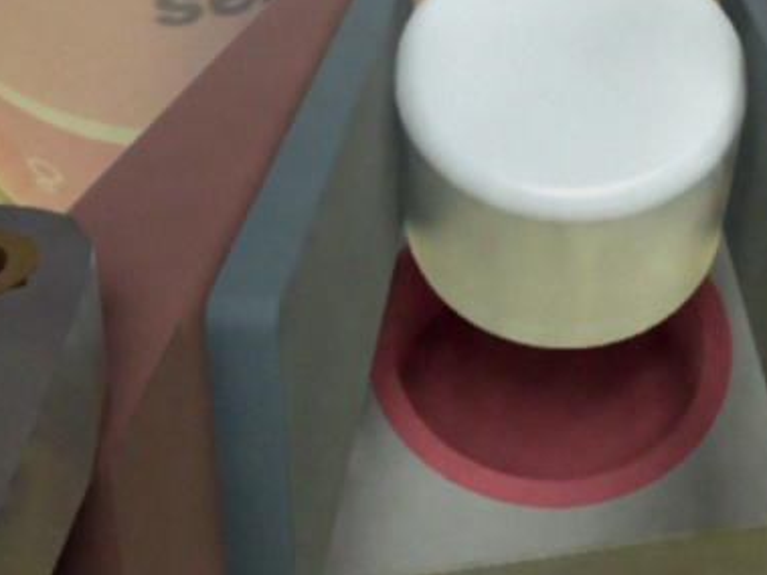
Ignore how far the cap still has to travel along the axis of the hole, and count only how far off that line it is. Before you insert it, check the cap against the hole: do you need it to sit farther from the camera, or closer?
Farther
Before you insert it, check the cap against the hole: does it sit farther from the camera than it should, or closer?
Closer
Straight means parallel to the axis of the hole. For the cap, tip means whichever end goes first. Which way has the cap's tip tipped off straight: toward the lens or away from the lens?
Away from the lens, by 4°.
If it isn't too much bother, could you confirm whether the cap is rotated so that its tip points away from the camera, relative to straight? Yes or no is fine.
Yes
